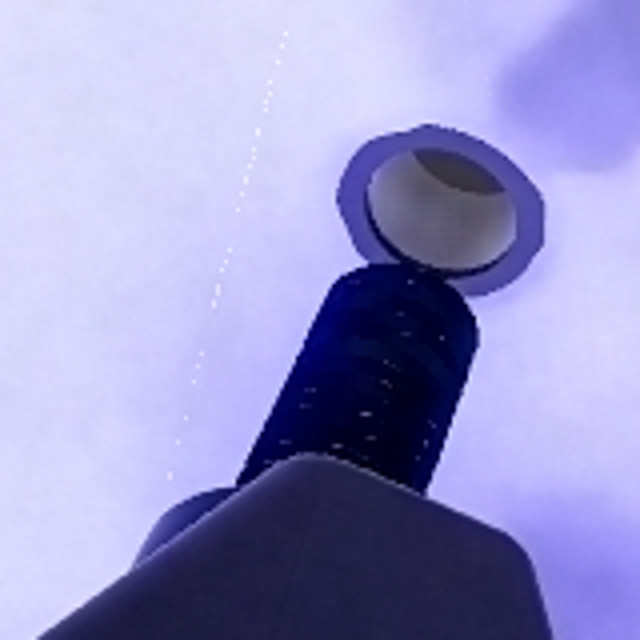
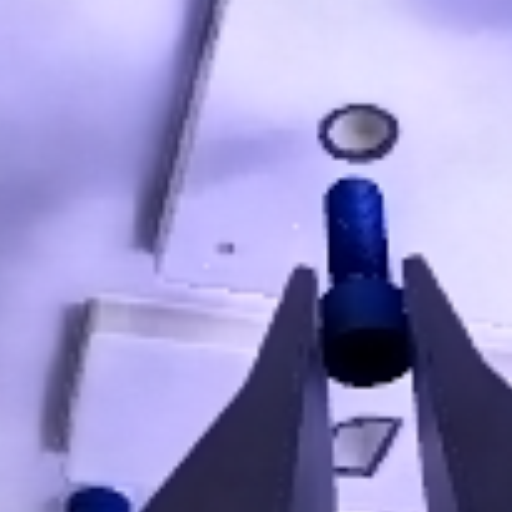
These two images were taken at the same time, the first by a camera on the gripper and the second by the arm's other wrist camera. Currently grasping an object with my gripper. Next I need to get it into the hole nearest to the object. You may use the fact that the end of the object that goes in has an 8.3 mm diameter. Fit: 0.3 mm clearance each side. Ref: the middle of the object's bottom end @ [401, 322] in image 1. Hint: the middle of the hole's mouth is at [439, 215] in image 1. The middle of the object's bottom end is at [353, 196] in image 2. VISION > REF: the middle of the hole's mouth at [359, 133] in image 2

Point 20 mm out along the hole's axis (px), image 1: [342, 434]
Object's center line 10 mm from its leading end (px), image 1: [347, 447]
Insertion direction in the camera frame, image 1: [0.37, -0.50, 0.78]
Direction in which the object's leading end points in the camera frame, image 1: [0.37, -0.52, 0.77]
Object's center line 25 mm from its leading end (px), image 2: [367, 338]
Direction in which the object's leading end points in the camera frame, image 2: [-0.05, -0.77, 0.64]
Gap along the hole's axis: 1.2 cm
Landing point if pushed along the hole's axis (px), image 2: [347, 136]
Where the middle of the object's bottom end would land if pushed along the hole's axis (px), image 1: [456, 196]
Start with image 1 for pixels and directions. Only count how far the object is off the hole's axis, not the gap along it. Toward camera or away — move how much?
2 mm away from the camera.
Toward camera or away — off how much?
2 mm toward the camera.
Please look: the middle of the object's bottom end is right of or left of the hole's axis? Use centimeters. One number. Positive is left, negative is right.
0.0
